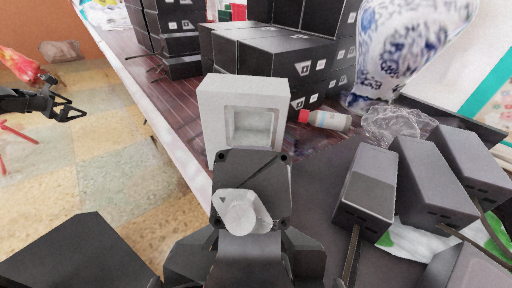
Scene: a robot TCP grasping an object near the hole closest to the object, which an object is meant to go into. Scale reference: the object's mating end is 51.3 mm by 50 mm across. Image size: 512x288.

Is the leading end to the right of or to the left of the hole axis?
Right
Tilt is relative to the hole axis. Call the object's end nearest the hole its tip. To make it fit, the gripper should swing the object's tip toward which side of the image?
Right
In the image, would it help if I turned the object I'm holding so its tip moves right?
Yes
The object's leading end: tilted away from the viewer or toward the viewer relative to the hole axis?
Toward
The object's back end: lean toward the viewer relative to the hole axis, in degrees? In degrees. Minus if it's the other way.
-4.8
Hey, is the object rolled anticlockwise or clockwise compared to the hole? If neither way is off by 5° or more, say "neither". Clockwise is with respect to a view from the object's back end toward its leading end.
neither
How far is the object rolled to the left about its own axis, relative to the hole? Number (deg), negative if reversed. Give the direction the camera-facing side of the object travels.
-0.2
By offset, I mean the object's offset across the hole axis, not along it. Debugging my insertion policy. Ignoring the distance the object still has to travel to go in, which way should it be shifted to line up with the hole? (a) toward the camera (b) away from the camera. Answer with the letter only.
a
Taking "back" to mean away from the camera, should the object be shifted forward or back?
forward
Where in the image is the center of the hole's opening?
[250, 129]
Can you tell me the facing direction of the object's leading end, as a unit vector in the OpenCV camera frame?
[0.00, -0.71, 0.71]
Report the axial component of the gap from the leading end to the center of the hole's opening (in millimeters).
15.0 mm
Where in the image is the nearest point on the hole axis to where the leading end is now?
[249, 136]
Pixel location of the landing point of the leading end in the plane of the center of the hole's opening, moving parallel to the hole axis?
[251, 150]
